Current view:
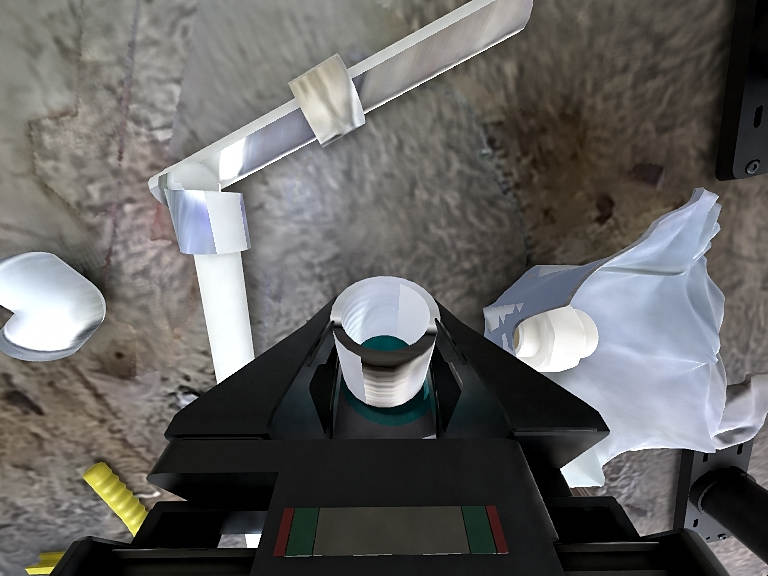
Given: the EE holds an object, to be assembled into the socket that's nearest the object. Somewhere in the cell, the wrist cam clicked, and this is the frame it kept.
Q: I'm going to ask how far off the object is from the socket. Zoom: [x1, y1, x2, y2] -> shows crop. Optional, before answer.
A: [260, 280, 460, 480]
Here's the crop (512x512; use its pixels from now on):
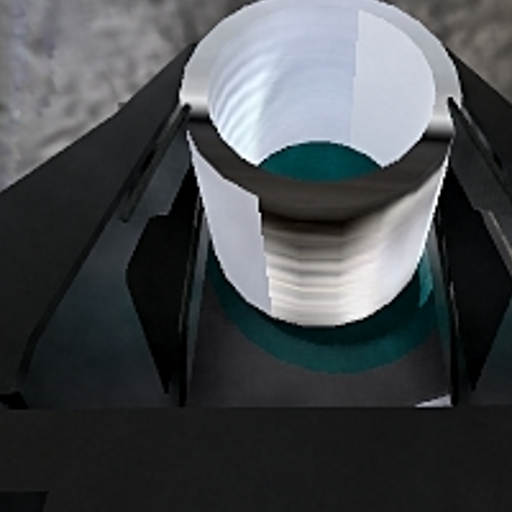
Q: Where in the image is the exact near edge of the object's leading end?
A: (301,325)
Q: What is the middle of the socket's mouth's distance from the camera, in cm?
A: 13.5 cm
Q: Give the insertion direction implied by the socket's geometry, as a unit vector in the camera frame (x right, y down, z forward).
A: [-0.06, 0.72, 0.70]
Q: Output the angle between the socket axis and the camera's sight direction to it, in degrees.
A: 27 degrees
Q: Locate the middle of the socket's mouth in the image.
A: (333,229)
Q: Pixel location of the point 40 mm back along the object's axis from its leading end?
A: (320,89)
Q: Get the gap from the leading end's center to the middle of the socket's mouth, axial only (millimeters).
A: 6.6 mm
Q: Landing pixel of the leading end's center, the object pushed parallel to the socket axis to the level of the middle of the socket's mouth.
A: (317,228)
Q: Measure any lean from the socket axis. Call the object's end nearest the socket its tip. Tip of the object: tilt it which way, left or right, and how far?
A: 3° to the left
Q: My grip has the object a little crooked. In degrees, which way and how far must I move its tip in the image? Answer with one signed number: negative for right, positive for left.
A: 3°
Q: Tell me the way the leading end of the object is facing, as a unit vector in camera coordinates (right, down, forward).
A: [-0.01, 0.72, 0.69]
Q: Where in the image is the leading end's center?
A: (318,213)
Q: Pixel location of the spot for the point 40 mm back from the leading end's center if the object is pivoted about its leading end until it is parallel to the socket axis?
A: (334,91)
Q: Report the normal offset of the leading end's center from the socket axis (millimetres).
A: 3.6 mm
